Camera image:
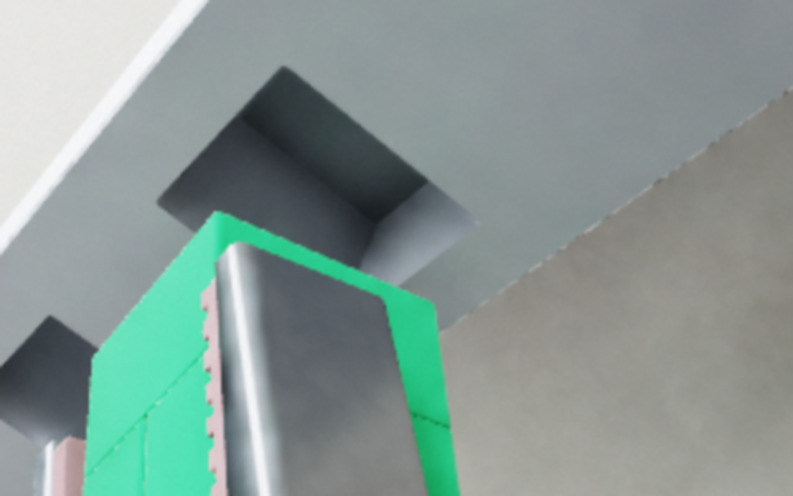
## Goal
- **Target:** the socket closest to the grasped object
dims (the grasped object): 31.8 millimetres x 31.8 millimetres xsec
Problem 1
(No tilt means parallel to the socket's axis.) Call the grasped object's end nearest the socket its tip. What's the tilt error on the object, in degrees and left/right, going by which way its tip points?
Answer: 19° left

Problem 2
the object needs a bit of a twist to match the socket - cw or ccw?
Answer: cw

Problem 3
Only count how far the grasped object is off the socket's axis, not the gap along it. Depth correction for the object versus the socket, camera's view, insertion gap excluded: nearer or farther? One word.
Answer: nearer
